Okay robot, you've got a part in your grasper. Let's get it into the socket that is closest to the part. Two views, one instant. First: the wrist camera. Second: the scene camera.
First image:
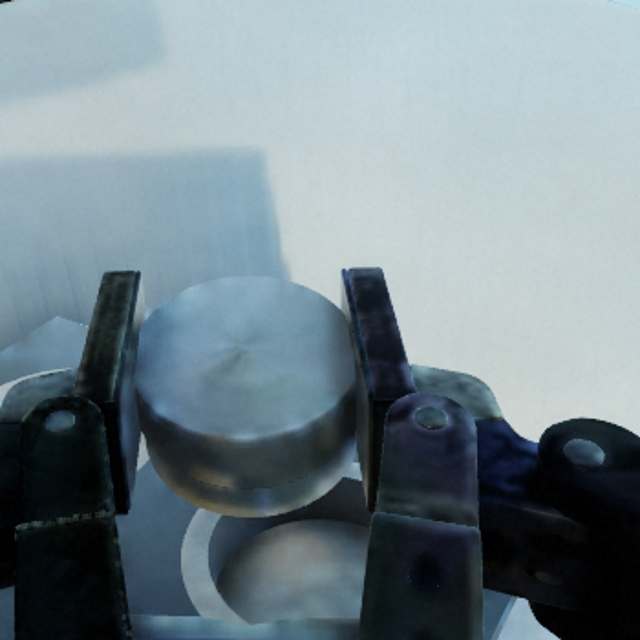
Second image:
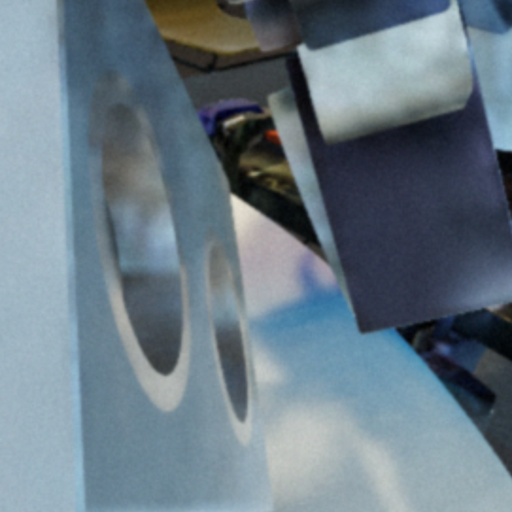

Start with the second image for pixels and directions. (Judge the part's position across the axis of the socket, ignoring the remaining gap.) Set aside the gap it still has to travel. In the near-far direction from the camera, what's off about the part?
It's too far from the camera.
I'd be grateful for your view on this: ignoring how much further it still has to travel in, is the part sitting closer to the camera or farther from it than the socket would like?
farther
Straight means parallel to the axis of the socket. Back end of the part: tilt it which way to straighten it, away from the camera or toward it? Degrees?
Away from the camera, 2°
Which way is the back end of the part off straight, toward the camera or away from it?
Toward the camera, by 2°.
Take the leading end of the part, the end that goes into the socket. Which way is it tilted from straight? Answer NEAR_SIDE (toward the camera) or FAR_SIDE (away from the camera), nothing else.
FAR_SIDE
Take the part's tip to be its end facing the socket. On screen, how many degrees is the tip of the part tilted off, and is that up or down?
11°, down
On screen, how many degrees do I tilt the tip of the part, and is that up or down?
11°, up
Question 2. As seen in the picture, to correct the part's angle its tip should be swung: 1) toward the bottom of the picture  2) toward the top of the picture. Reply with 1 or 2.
2
